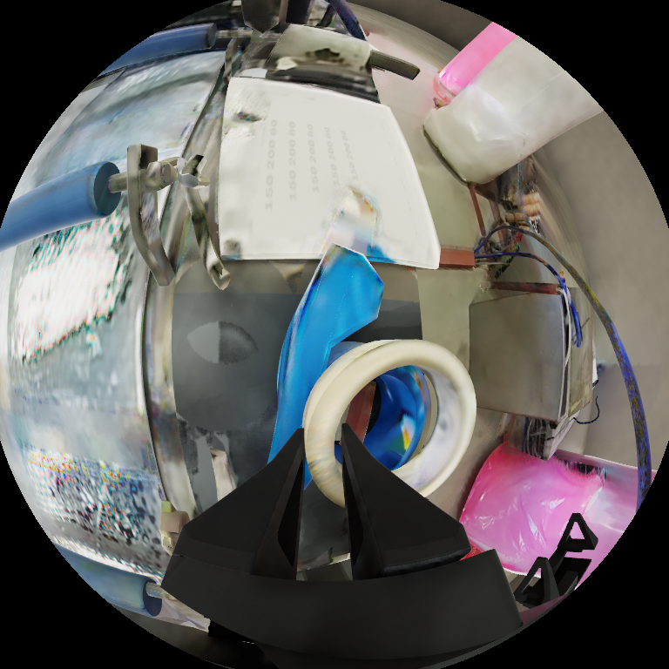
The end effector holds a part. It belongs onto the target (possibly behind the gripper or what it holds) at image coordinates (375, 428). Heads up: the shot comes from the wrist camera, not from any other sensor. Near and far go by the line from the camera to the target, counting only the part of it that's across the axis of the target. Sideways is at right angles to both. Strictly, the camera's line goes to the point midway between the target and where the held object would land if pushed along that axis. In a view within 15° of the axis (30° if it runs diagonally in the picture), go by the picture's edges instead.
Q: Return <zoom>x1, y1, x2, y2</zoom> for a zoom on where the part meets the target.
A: <zoom>200, 220, 520, 540</zoom>
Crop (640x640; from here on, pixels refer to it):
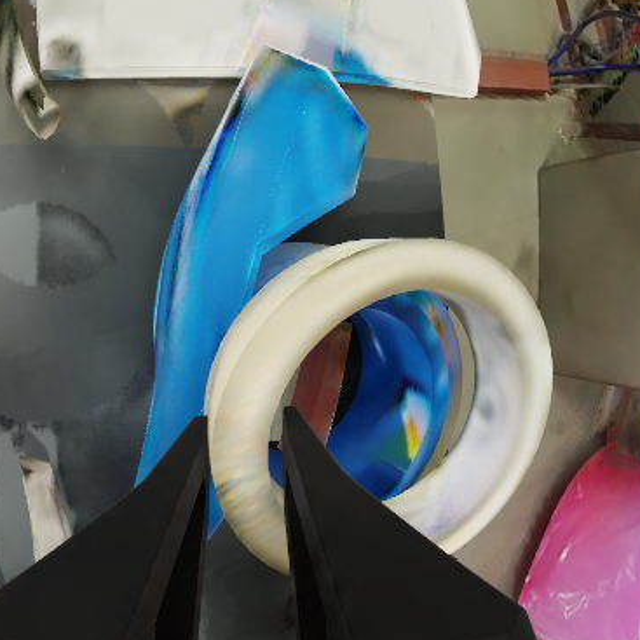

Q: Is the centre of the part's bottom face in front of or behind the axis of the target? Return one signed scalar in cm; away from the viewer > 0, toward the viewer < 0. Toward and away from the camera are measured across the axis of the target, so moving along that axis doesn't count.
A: -0.6

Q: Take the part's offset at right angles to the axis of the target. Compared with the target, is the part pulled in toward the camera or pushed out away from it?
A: Pulled in

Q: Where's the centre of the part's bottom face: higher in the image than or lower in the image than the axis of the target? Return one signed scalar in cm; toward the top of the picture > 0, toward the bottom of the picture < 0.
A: 0.8

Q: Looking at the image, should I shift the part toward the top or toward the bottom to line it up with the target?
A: Shift it toward the bottom of the image.

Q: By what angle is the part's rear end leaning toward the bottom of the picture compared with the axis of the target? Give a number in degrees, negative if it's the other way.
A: 4

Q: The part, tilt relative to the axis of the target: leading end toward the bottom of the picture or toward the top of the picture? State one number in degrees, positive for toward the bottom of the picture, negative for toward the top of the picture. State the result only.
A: -4

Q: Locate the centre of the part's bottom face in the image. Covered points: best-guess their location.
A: [374, 403]

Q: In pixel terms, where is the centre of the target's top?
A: [349, 416]

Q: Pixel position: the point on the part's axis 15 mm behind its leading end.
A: [400, 420]

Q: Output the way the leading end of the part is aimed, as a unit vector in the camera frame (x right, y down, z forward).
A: [-0.26, 0.01, 0.96]

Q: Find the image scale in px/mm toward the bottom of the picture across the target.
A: 3.1

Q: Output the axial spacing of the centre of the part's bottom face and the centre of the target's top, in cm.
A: 1.6

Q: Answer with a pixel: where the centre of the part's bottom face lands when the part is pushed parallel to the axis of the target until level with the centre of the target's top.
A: [349, 389]
